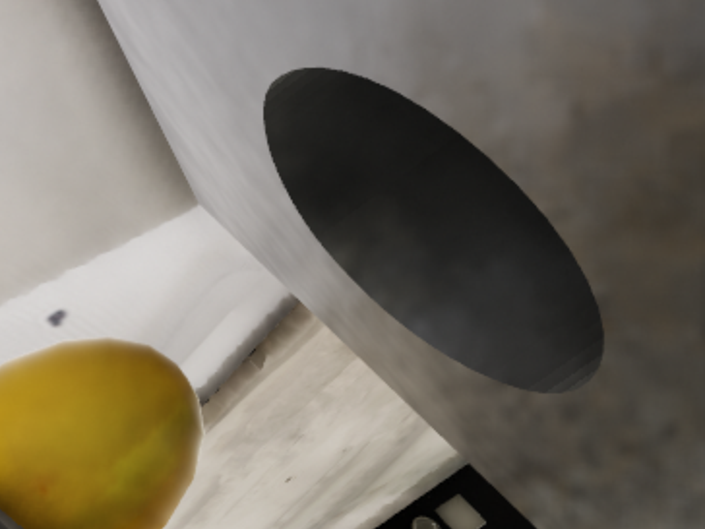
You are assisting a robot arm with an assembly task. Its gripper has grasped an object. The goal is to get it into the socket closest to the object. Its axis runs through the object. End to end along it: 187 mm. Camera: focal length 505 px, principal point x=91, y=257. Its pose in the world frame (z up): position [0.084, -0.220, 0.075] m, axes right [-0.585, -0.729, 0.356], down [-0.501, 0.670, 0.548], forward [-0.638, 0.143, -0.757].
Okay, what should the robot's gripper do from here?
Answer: Tilt the object's tail end 5° toward the bottom of the picture, pivoting on its leading end. Move the object 21 mm to the near side. Then guide it straight in.

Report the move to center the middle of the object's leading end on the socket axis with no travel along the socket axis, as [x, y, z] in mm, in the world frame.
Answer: [17.6, -2.2, 10.7]

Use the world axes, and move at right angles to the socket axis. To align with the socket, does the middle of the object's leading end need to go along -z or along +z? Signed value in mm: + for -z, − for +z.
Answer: -11

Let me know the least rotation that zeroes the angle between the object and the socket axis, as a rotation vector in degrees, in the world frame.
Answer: [4, 0, 3]

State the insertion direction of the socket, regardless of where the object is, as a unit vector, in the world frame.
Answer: [-0.12, -0.99, 0.00]
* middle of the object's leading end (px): x=189, y=381
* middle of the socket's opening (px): x=387, y=232
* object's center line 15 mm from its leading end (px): x=84, y=444
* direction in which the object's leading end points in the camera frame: [0.84, -0.53, -0.08]
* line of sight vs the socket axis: 68°
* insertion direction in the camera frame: [0.80, -0.60, -0.06]
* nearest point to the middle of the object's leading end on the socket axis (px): x=176, y=386
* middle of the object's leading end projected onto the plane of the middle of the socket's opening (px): x=331, y=278
